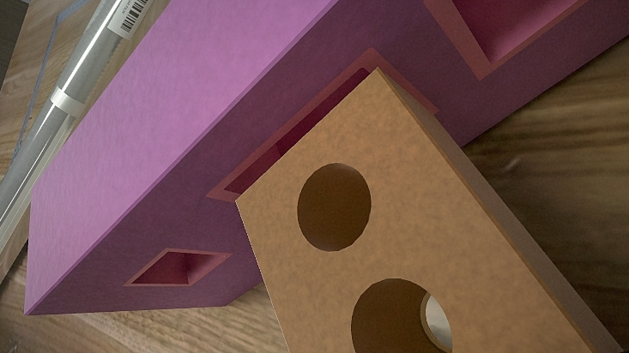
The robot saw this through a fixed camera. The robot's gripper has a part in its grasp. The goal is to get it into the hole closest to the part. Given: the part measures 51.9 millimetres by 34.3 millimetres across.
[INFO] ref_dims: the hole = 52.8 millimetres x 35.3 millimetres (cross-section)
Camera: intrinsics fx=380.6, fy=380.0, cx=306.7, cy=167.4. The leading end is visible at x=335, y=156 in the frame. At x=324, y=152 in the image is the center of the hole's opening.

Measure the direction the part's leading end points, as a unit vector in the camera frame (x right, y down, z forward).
[-0.39, -0.76, 0.52]
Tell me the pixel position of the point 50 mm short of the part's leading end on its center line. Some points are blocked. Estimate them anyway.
x=434, y=329
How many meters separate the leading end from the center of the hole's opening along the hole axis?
0.0046 m
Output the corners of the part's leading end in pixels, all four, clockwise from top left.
x=233, y=200, x=376, y=65, x=432, y=114, x=309, y=214
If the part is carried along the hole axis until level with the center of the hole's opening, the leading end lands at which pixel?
x=330, y=143
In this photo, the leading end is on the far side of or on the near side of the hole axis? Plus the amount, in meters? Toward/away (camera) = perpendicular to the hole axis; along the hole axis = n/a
Near side, 0.0031 m
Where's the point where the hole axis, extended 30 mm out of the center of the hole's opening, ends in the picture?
x=365, y=242
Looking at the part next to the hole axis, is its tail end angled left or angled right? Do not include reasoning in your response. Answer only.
Right
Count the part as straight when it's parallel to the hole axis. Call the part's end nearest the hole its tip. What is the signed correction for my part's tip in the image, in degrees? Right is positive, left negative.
4°
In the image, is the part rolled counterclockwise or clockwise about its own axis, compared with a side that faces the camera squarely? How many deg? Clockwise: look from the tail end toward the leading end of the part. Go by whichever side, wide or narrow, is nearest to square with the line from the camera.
Counterclockwise, 22°
